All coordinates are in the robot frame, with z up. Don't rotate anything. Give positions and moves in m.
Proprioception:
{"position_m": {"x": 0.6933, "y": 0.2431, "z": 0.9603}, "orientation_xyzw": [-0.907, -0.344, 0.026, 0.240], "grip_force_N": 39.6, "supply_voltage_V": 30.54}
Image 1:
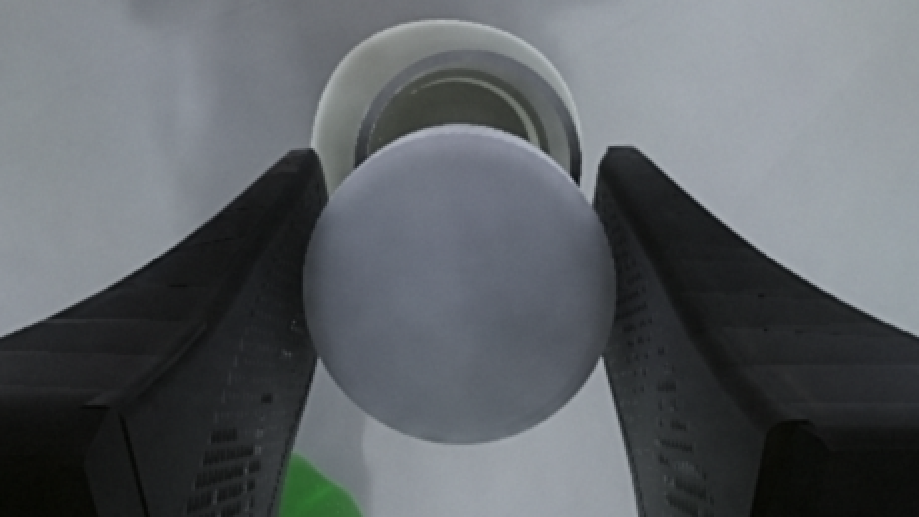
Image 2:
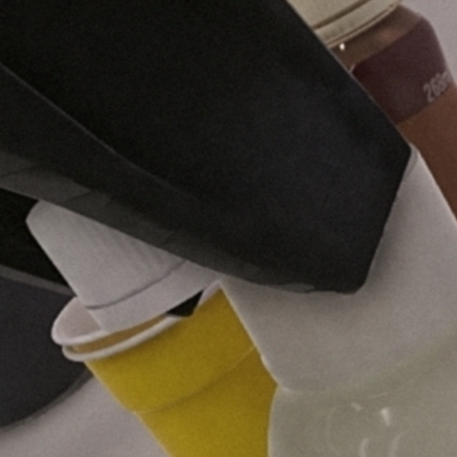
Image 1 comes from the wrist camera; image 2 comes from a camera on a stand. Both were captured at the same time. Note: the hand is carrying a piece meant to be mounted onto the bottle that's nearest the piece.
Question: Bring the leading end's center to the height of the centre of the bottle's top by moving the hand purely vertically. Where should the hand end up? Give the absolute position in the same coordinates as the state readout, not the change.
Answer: {"x": 0.6933, "y": 0.2431, "z": 0.9562}

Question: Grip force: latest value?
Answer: 39.6 N
